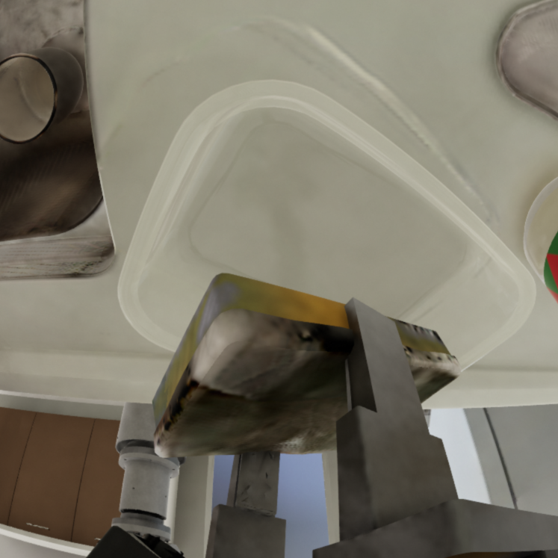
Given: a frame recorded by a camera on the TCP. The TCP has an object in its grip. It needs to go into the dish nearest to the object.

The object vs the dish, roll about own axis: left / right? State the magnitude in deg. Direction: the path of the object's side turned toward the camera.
right, 0.3°

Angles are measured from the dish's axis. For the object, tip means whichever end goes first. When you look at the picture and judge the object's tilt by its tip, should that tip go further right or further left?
The tip should go further right.

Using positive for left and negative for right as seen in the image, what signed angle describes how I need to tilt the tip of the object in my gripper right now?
-12.6°

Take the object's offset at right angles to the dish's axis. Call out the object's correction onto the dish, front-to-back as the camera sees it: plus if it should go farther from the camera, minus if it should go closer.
+10 mm

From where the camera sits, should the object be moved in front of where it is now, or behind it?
behind

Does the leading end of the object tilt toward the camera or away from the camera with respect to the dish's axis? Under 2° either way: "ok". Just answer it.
toward
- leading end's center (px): (301, 363)
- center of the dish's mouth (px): (345, 310)
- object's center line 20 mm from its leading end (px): (318, 414)
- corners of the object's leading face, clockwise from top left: (219, 263), (438, 329), (339, 410), (147, 400)
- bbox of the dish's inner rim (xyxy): [132, 102, 523, 407]
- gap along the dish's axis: 33 mm
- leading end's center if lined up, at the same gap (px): (356, 373)
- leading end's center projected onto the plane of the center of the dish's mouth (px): (297, 299)
